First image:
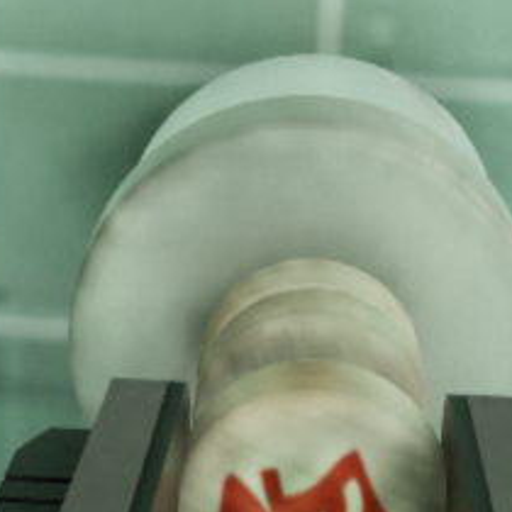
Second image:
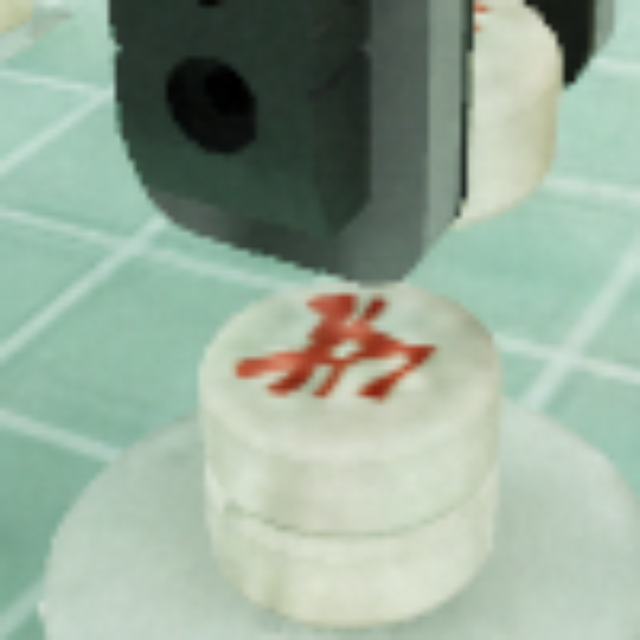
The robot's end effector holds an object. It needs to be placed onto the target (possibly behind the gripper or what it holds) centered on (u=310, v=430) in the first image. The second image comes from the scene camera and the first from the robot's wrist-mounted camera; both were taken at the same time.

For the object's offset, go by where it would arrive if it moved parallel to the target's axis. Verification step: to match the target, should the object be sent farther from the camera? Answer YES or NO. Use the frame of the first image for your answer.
YES

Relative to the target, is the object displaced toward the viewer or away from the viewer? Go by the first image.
Toward the viewer

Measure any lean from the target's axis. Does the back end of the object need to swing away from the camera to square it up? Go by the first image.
Yes

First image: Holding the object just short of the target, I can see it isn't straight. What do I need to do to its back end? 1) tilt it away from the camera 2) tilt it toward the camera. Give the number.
1
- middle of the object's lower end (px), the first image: x=312, y=480
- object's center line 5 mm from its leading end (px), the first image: x=312, y=504
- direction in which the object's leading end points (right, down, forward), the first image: [0.01, -0.24, 0.97]
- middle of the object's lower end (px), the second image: x=389, y=156
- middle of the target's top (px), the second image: x=349, y=353
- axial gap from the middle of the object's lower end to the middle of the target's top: 19.1 mm
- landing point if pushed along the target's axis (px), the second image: x=396, y=368
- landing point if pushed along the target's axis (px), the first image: x=315, y=391

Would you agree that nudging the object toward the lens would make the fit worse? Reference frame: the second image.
Yes

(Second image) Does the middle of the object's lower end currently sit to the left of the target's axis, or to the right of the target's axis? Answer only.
right
